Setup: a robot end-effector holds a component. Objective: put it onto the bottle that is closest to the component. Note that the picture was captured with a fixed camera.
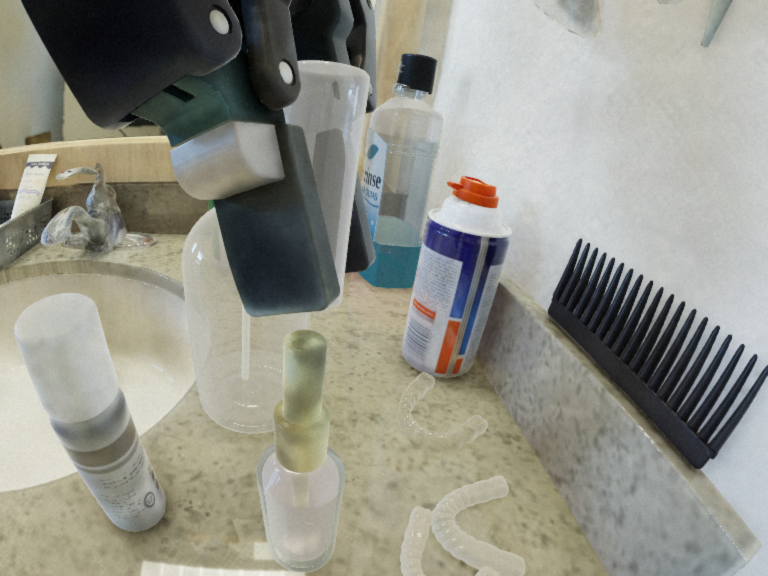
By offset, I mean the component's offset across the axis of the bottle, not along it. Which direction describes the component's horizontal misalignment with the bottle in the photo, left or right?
Left
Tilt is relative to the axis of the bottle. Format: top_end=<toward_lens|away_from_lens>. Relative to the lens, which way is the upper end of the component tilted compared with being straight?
top_end=away_from_lens
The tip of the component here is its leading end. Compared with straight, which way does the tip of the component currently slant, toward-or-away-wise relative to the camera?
Toward the camera
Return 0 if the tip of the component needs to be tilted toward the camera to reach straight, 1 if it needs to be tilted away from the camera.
1
